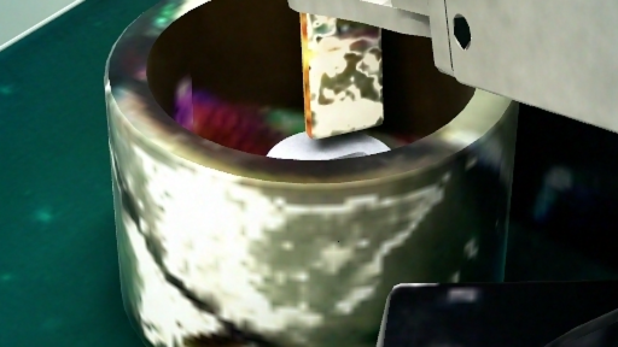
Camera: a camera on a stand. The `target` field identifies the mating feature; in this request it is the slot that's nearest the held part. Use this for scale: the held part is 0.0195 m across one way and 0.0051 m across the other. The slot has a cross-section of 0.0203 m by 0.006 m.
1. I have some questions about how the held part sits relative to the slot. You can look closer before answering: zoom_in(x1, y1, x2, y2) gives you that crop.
zoom_in(240, 40, 480, 280)
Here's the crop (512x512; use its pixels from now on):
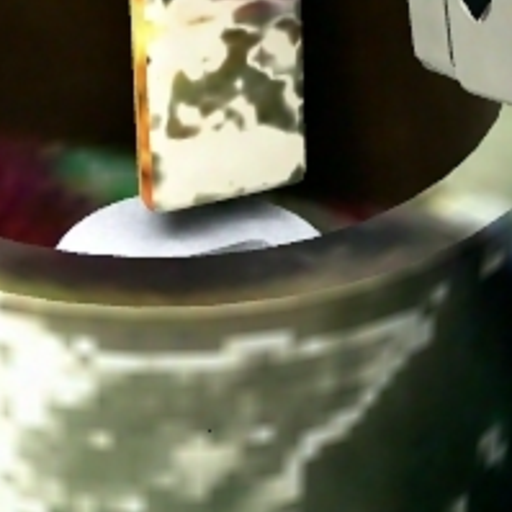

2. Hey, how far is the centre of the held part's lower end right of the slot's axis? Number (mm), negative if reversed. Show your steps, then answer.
Lower end at (223, 194), slot at (194, 271)
Gap along the axis ≈ 3.8 mm
Pushed straight in, it lands at (222, 222)
Its miss has a component of 27.5 px right
Scale that way ≈ 8.9 px/mm
Offset = 27.5 / 8.9 = 3.1 mm
Answer: 3.1

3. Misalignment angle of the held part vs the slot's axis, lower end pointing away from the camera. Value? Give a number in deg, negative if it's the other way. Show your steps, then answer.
If it were straight, the held part would be seen about 56° from end-on
It's seen about 63° from end-on
Its rear end leans 63 - 56 = 7° farther from the camera, so its lower end points closer to the camera
Answer: -7

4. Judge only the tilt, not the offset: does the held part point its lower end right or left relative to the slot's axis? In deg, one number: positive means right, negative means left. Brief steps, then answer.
Lower end at (223, 194)
20 mm back along its center line: (217, 32)
If it were straight, that would be at (225, 44)
The difference has a component of 8.5 px left
At about 9.1 px/mm, that's 8.5 / 9.1 = 0.9 mm
Its rear end leans asin(0.9 / 20) = 3° that way, so its lower end points right
Answer: 3

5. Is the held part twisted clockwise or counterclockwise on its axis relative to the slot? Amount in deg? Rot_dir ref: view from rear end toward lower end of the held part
2° clockwise

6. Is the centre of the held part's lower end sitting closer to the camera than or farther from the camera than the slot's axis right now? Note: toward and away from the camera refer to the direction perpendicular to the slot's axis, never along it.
Farther

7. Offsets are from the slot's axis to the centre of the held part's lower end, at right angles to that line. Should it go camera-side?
Yes.
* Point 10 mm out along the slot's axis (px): (195, 197)
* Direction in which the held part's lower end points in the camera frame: [0.04, 0.88, 0.47]
